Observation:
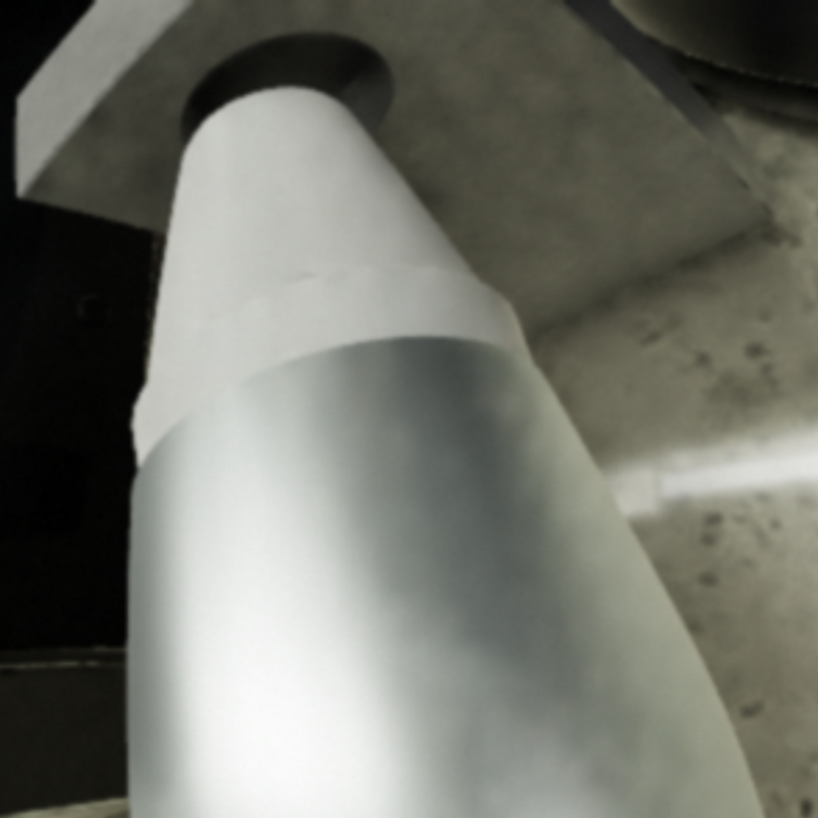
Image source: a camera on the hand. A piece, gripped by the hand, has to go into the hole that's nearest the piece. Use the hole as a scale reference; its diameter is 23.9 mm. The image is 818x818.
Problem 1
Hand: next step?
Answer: Swing the piece's rear end 3° nearer to the camera, pivoting on its leading end. Shift the piece 3 mm to the right and 3 mm further from the camera. Then slide it straight in.
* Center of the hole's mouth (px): [287, 109]
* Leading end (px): [266, 133]
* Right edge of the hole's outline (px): [394, 84]
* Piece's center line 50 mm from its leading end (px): [355, 507]
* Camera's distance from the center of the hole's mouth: 12.8 cm
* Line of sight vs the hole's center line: 41°
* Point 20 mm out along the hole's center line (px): [314, 219]
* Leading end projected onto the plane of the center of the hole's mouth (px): [259, 100]
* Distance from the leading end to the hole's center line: 4 mm
